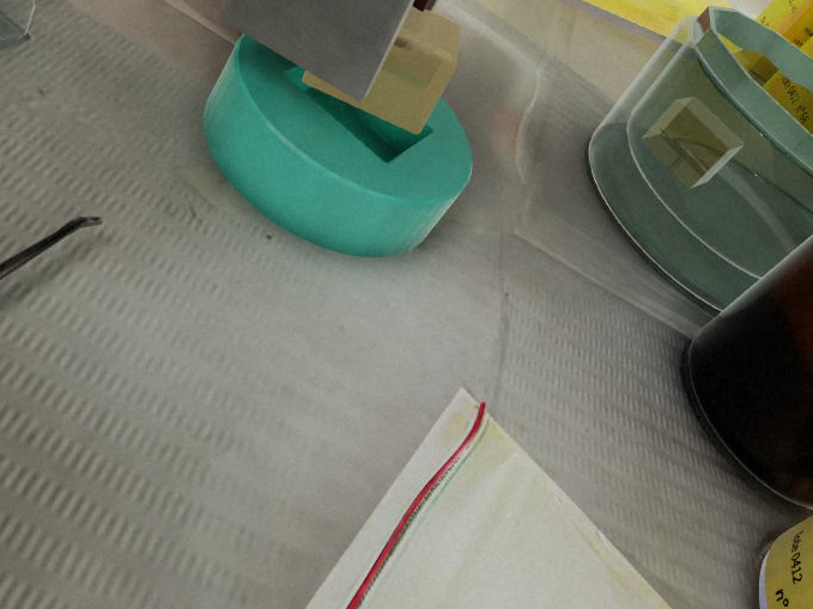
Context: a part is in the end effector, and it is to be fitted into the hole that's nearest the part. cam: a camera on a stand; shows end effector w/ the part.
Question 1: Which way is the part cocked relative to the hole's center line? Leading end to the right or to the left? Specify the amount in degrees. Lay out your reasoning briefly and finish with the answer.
Leading end at (367, 87)
10 mm back along its center line: (391, 37)
If it were straight, that would be at (396, 41)
The difference has a component of 6.1 px to the left
At about 6.26 px/mm, that's 6.1 / 6.26 = 1.0 mm
Its top leans asin(1.0 / 10) = 6° that way, so its leading end points to the right
So: 6° right
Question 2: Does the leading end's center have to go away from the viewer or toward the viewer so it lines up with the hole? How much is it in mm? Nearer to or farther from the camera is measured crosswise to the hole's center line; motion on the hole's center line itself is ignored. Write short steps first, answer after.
Leading end at (367, 87), hole at (361, 102)
Gap along the axis ≈ 3.6 mm
Pushed straight in, it lands at (357, 103)
Its miss has a component of 2.9 px toward the viewer
Scale that way ≈ 2.92 px/mm
Offset = 2.9 / 2.92 = 1.0 mm
So: 1.0 mm away
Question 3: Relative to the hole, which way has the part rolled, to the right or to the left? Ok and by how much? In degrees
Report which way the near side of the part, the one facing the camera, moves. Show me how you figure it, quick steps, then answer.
Across its leading end, its midline runs from (310, 61) to (422, 113)
Matched to the hole, that would run from (319, 53) to (415, 122)
So it's rolled about 23° to the right
So: 23° right
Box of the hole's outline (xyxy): [282, 49, 434, 163]
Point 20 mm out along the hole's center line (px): (421, 10)
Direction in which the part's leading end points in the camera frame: [-0.44, 0.73, 0.52]
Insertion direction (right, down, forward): [-0.52, 0.67, 0.53]
